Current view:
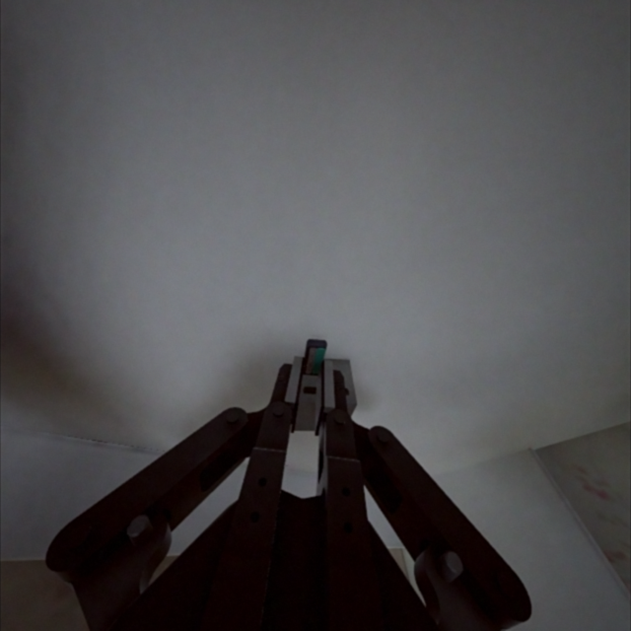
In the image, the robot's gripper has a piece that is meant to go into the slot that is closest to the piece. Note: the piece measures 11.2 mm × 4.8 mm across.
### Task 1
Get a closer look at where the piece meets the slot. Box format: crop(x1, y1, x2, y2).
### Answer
crop(250, 320, 350, 420)
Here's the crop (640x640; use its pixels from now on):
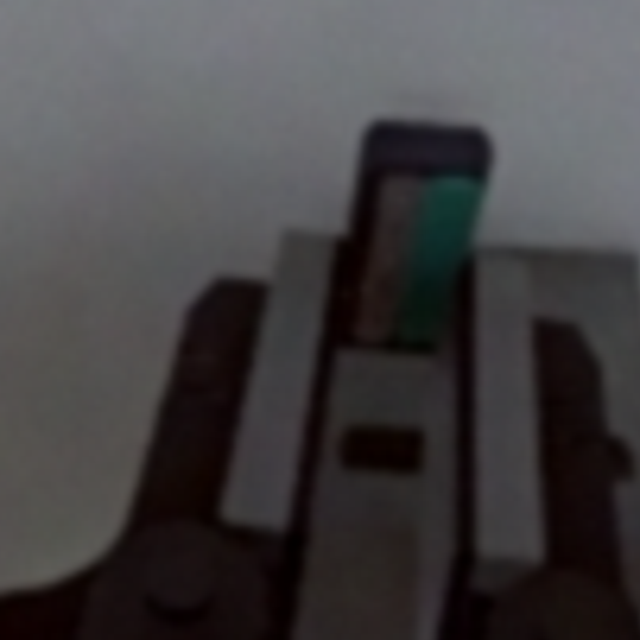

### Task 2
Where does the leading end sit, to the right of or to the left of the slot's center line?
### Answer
left

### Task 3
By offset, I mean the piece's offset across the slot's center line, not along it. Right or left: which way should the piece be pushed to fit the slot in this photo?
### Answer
It should be pushed to the right.

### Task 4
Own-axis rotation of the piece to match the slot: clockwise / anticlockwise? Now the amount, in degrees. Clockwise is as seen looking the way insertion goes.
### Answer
anticlockwise, 2°

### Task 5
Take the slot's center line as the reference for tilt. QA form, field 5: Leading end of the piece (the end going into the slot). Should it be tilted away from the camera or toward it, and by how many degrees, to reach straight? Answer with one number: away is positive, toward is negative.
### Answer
-11°

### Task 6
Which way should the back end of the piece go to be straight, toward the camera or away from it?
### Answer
Away from the camera, by 11°.

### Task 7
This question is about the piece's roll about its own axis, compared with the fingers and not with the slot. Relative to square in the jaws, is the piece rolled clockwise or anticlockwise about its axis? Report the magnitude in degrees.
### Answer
anticlockwise, 4°
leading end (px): (385, 331)
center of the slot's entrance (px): (390, 449)
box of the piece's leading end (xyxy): [331, 307, 439, 356]
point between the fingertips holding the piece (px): (387, 366)
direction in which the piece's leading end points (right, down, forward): [-0.11, 0.60, 0.79]
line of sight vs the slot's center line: 31°
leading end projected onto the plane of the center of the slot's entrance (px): (365, 440)
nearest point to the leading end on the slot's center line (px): (413, 341)
